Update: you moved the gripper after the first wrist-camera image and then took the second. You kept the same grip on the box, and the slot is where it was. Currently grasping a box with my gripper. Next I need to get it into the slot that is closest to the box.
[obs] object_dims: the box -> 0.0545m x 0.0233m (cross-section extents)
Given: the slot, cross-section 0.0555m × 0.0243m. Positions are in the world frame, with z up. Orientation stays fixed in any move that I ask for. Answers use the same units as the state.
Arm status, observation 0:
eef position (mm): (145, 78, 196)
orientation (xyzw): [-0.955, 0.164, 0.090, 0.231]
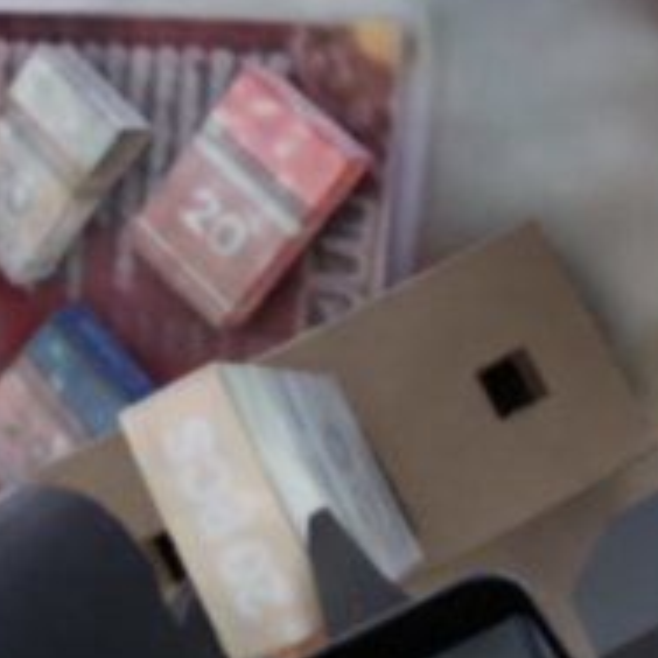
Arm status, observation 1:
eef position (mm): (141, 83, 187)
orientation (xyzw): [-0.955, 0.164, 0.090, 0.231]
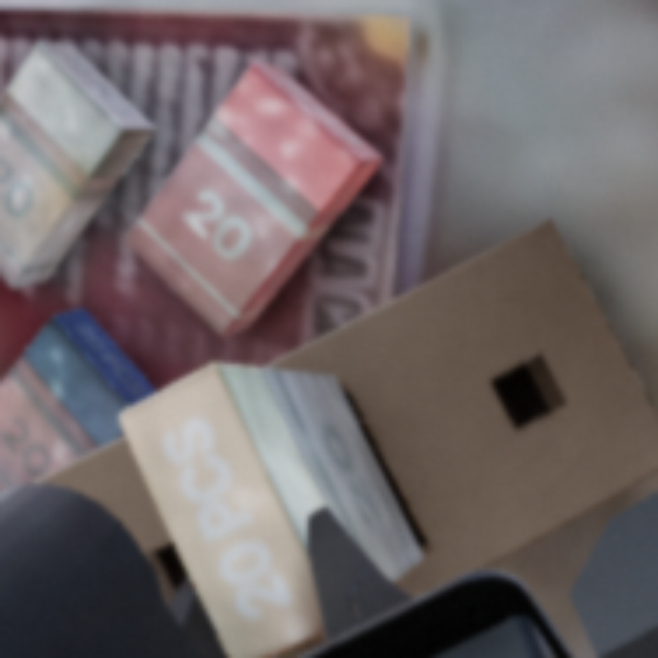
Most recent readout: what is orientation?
[-0.955, 0.164, 0.090, 0.231]
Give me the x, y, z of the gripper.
(141, 83, 187)
